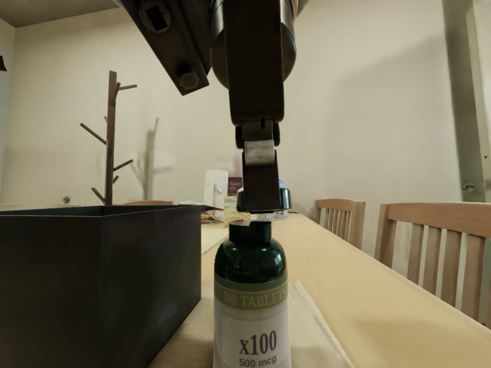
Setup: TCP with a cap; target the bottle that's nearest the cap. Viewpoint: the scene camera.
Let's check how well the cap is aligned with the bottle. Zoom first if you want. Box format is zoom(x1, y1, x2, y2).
zoom(220, 170, 340, 290)
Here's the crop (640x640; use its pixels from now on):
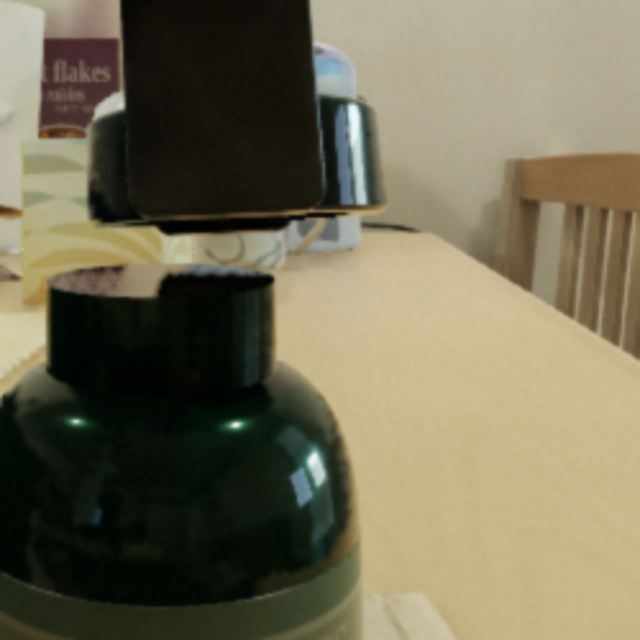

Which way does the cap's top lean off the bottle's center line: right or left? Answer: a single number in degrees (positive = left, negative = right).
2

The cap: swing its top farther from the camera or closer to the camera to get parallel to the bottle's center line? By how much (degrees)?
7° closer

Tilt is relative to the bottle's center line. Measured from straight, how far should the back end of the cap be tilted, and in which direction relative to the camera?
7°, toward the camera

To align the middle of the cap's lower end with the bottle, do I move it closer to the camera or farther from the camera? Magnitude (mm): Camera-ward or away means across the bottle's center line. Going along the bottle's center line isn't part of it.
Unclear from this view: probably between 4.0 mm closer and 6.0 mm farther. A closer look or another angle would help.

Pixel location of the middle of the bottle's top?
(159, 278)

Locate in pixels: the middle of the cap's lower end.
(235, 219)

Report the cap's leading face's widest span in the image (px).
300

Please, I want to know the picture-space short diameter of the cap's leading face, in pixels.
10

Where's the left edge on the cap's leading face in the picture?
(89, 226)

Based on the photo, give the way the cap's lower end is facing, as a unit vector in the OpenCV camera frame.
[0.04, 0.98, -0.19]

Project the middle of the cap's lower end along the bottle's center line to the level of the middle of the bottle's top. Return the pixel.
(237, 276)

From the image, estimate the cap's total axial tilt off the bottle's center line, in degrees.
7
